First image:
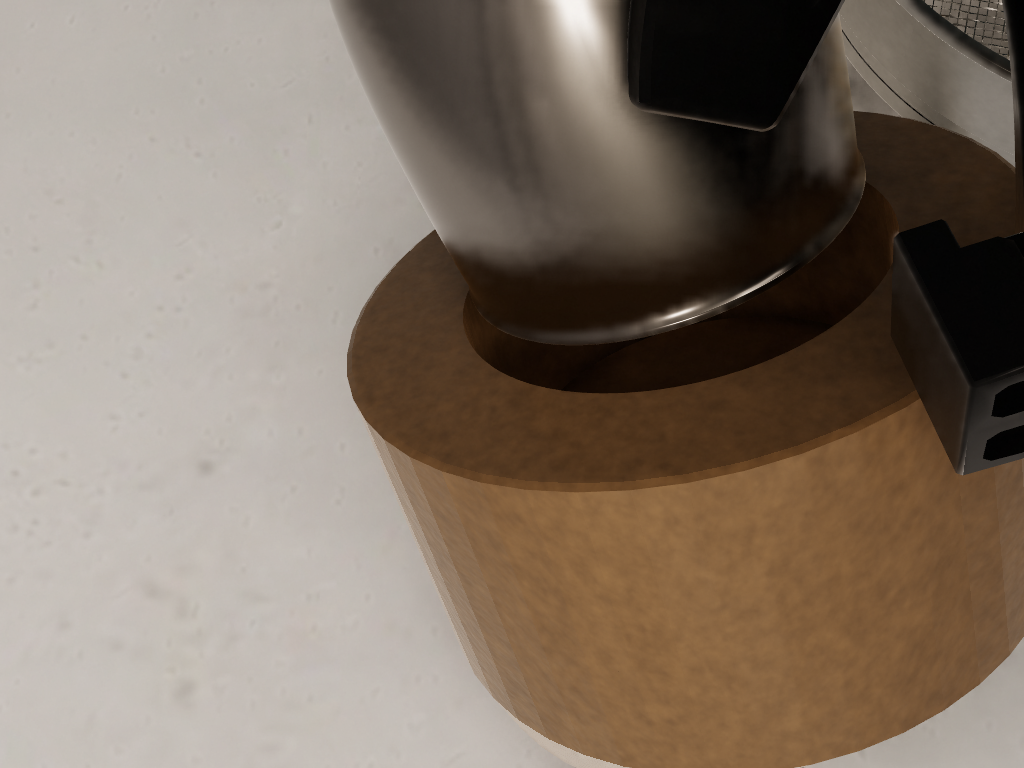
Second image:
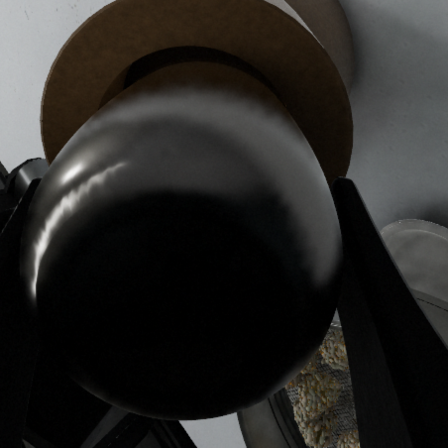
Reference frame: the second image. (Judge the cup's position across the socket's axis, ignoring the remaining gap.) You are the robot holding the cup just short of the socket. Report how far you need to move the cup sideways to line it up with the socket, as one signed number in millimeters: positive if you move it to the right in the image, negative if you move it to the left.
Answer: -4 mm
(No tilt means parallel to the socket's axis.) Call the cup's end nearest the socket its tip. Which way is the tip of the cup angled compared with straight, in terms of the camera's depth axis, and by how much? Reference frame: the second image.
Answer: Away from the camera, 5°
